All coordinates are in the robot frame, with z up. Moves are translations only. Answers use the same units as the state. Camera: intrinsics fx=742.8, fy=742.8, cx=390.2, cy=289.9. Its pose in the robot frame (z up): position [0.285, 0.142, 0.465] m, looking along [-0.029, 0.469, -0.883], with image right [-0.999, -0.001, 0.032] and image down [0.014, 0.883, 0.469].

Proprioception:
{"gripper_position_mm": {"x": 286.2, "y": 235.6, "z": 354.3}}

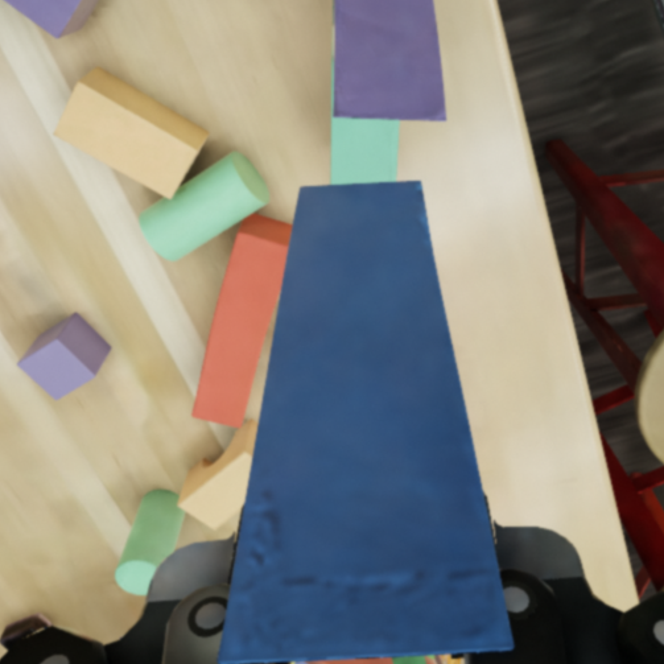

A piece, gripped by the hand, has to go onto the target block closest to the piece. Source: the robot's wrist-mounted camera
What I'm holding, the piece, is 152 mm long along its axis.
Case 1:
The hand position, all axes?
{"x": 286.2, "y": 235.6, "z": 354.3}
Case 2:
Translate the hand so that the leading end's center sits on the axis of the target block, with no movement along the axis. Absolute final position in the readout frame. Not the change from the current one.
{"x": 285.8, "y": 227.5, "z": 354.3}
